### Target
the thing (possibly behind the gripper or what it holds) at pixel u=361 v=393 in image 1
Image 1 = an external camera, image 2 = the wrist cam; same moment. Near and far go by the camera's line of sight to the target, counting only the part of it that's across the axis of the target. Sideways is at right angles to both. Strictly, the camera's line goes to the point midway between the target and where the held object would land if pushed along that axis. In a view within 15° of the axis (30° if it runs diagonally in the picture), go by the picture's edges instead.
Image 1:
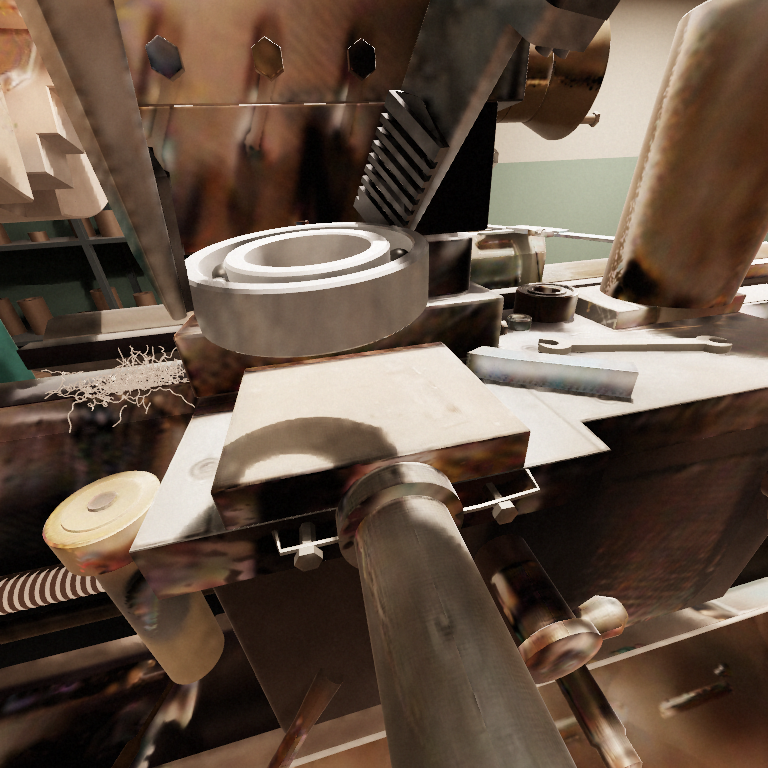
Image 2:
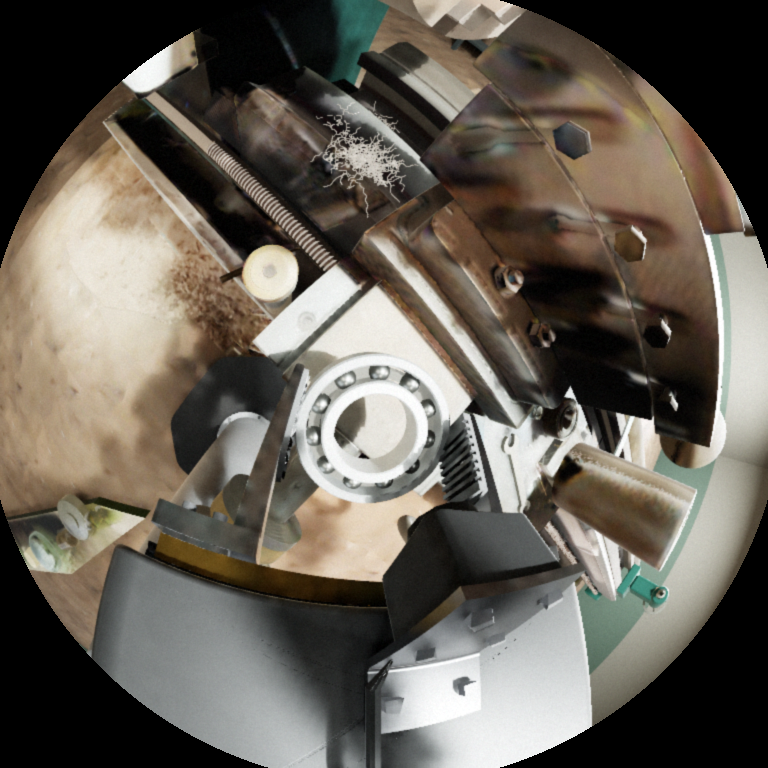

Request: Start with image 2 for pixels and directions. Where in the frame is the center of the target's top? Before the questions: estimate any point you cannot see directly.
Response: x=392, y=386

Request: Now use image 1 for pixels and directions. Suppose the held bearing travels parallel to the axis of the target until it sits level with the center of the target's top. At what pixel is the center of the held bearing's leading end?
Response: x=337, y=436

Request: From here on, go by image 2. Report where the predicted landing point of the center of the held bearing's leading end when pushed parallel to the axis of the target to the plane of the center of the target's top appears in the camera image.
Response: x=347, y=403

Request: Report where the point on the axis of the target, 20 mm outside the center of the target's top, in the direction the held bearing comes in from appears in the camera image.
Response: x=403, y=390

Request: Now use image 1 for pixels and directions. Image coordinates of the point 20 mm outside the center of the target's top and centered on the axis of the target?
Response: x=357, y=355

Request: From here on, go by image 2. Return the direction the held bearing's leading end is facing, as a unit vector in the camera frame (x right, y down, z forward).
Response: [-0.23, -0.17, 0.96]

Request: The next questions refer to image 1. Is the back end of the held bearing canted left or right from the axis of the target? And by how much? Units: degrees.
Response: 1° left

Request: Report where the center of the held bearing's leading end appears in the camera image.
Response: x=317, y=302

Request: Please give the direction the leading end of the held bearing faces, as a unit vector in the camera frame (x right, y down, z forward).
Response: [0.06, 0.81, 0.58]

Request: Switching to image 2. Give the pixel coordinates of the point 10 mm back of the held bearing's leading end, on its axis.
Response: x=373, y=430

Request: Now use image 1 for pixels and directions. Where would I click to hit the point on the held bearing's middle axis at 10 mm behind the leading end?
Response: x=312, y=270

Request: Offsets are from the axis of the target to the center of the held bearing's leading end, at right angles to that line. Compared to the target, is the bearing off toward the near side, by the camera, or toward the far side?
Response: Toward the near side, 31.0 mm.

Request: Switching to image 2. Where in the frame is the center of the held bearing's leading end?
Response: x=369, y=424

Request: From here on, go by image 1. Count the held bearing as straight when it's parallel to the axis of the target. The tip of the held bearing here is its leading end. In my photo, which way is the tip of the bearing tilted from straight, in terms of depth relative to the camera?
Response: Away from the camera

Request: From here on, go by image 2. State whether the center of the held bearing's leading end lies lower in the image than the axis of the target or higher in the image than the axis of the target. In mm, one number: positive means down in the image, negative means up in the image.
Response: 25.1
